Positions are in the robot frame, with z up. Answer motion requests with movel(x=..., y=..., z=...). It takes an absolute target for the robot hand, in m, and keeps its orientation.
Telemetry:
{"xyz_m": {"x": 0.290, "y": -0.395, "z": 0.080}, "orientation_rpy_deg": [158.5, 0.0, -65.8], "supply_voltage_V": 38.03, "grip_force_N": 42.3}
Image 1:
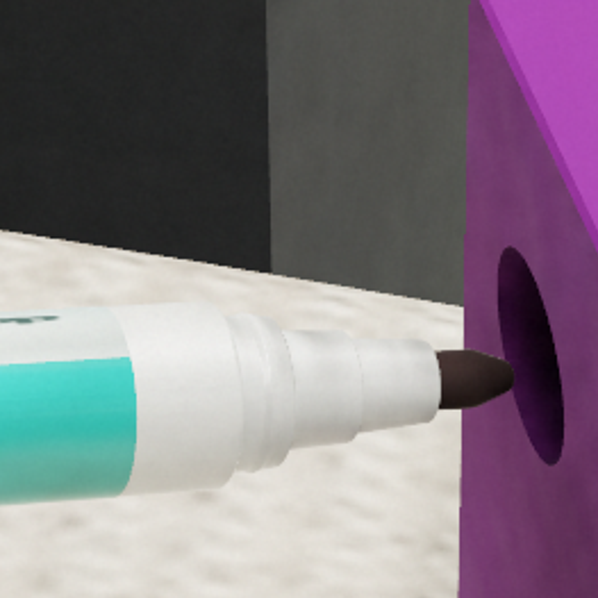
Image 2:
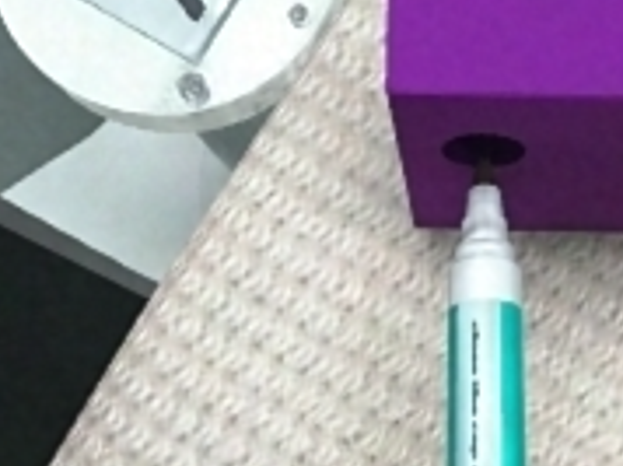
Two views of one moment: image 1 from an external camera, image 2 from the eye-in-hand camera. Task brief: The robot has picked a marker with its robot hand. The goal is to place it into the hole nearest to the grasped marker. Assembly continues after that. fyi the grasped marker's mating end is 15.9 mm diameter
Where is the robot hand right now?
{"x": 0.290, "y": -0.395, "z": 0.080}
